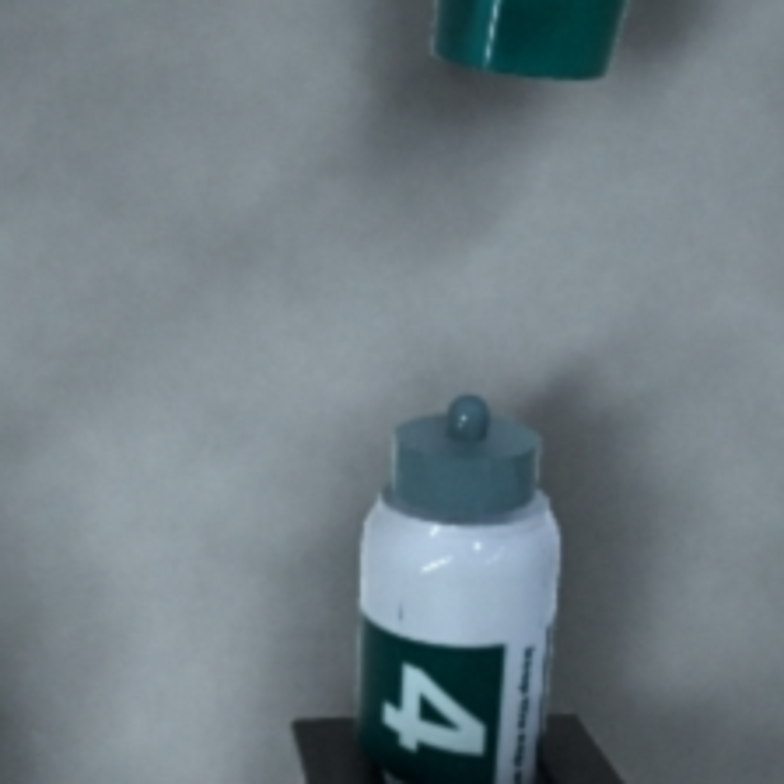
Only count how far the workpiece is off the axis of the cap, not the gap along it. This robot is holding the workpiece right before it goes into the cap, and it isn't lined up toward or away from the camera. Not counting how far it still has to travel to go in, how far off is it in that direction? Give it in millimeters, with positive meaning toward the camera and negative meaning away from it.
+7.0 mm
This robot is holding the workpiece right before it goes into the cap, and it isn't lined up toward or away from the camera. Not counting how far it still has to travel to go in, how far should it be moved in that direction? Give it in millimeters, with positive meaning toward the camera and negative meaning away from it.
-7.0 mm
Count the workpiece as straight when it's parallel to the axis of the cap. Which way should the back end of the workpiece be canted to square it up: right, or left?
It should be canted left.
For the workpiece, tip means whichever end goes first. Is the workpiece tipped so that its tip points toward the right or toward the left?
Its tip points toward the left.
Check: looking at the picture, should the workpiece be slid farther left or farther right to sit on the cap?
Farther left
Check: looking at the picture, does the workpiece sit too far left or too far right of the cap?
Too far right
